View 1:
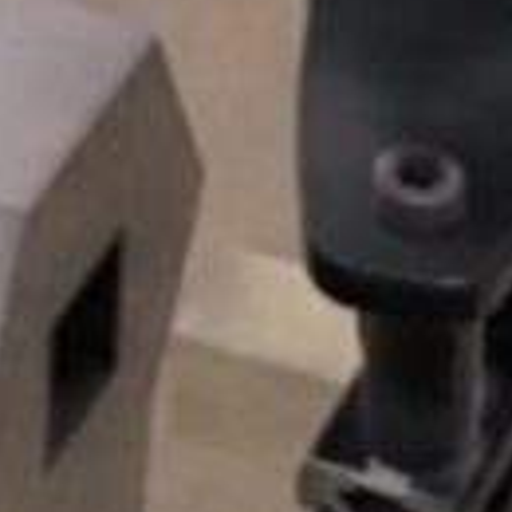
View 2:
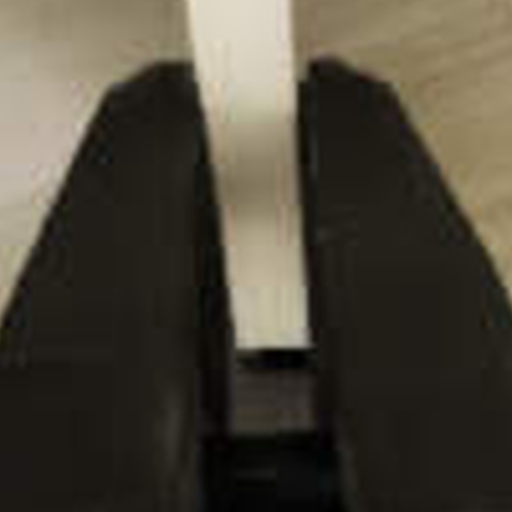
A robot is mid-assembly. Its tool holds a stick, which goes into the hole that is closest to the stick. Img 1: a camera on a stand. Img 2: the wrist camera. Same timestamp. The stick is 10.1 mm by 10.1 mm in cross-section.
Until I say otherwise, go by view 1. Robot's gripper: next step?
Roll the stick 4° clockwise, as seen from its tail end. Move the stick 2.9 mm toward the bottom of the picture and 0.9 mm to the far side. Then guide it straight in.
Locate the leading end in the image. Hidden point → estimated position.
x=197, y=338
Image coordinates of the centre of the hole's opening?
x=84, y=348
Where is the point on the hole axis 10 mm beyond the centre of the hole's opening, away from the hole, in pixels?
x=216, y=387
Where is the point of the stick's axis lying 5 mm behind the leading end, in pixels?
x=263, y=358
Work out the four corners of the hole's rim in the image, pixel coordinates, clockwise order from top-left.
x=119, y=237, x=114, y=366, x=49, y=460, x=54, y=330
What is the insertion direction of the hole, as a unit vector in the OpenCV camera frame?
[-0.93, -0.27, 0.25]
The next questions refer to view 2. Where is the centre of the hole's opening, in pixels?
x=287, y=330
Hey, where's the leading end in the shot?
x=274, y=315
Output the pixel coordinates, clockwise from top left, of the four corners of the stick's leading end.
x=239, y=285, x=307, y=282, x=311, y=347, x=238, y=350
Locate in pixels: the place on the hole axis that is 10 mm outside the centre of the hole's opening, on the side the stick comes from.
x=282, y=289
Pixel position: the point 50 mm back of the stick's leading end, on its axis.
x=245, y=44
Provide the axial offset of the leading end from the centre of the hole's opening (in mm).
8.0 mm
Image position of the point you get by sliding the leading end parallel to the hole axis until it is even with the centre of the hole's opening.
x=278, y=347
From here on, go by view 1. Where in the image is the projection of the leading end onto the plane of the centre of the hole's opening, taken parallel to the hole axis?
x=92, y=308
